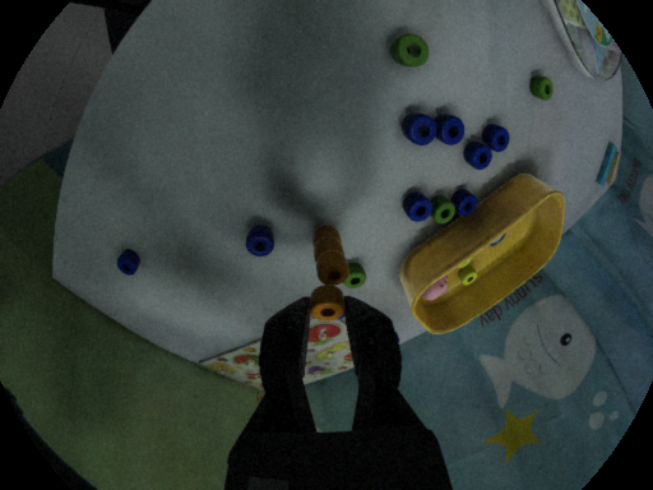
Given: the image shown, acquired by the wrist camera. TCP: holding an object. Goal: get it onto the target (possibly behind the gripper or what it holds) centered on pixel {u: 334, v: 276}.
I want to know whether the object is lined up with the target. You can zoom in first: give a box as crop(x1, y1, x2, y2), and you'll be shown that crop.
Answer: crop(250, 230, 380, 360)
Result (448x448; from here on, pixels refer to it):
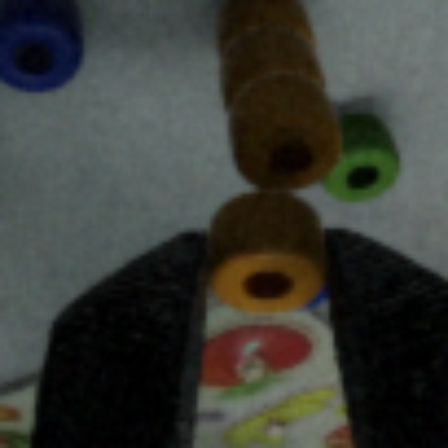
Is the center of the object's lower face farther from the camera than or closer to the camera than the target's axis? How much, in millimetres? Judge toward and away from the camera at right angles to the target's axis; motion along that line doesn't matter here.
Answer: farther, 7.5 mm
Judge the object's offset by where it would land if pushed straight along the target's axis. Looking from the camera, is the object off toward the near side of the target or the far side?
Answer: Far side
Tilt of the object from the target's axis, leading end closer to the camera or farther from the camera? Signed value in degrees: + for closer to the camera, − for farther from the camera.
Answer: -1.1
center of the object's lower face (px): (265, 221)
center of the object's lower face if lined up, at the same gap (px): (298, 194)
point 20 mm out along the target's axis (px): (305, 222)
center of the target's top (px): (290, 160)
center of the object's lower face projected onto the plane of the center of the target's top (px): (258, 187)
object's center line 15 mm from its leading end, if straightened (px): (275, 271)
